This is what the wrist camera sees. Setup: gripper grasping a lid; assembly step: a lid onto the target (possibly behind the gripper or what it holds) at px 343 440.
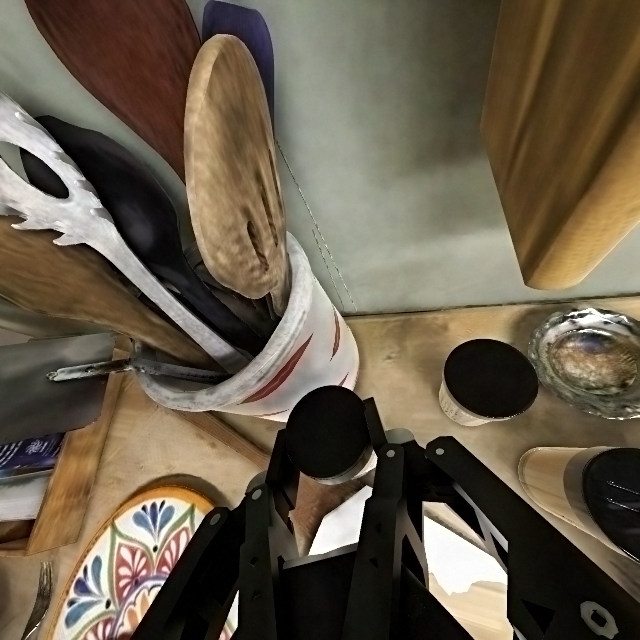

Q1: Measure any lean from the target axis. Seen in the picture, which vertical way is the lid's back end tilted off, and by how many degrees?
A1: Up, 17°

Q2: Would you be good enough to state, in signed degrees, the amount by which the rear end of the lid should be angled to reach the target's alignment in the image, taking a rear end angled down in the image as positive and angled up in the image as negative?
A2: +17°

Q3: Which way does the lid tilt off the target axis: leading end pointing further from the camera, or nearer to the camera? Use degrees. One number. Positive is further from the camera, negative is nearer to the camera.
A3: -4

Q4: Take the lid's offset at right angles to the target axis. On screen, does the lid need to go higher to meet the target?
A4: No

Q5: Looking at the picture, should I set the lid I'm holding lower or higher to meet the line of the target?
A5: lower

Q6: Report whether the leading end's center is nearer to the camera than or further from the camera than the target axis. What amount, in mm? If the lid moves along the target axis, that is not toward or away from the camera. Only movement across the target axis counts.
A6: 3.0 mm nearer

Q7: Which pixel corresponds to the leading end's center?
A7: (332, 434)

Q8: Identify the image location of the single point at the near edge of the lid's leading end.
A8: (375, 436)

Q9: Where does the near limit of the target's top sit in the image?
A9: (376, 442)

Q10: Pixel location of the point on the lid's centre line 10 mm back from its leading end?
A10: (326, 427)

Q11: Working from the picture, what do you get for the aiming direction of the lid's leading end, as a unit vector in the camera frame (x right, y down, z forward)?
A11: [0.37, 0.66, 0.66]

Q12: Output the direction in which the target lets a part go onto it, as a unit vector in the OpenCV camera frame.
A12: [0.35, 0.41, 0.84]

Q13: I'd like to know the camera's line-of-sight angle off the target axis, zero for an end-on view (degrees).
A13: 16

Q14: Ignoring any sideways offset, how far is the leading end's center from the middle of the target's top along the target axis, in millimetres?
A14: Unclear from this far: roughly 29 to 50 mm. A closer look would help.

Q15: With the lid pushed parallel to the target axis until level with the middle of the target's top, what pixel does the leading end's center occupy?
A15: (347, 435)

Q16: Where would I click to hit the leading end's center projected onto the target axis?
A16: (327, 439)
